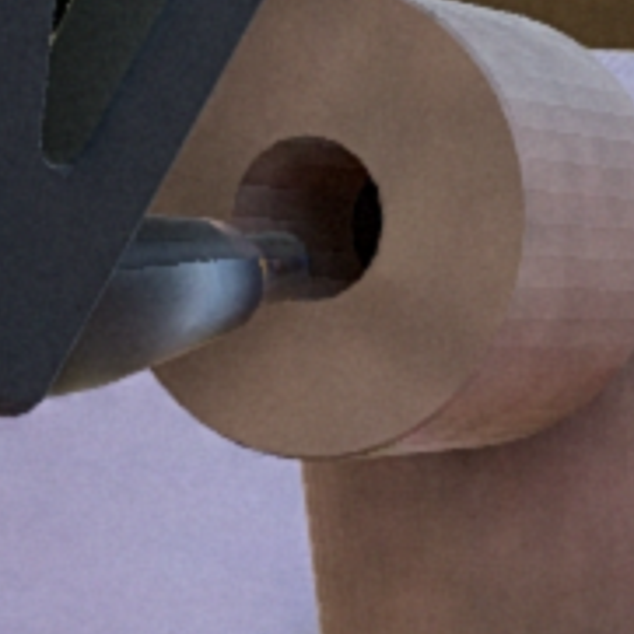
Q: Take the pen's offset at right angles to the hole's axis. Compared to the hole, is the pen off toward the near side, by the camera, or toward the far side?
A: Toward the far side, 0.9 mm.

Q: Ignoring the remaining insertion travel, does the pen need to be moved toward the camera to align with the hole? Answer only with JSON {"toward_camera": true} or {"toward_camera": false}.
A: {"toward_camera": true}

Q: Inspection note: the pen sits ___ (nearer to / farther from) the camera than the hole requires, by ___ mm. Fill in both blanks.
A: Farther from, 0.9 mm

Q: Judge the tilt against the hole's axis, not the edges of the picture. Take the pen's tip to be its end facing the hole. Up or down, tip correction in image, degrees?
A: Down 4°

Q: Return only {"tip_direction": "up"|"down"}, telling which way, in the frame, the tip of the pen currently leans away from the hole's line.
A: {"tip_direction": "up"}

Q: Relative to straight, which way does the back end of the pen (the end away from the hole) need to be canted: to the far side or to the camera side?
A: Far side

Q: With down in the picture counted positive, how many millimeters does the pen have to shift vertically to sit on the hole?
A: -3.8 mm

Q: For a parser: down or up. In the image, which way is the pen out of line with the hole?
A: down

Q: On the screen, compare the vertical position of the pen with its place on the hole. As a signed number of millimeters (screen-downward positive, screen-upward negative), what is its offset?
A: +3.8 mm
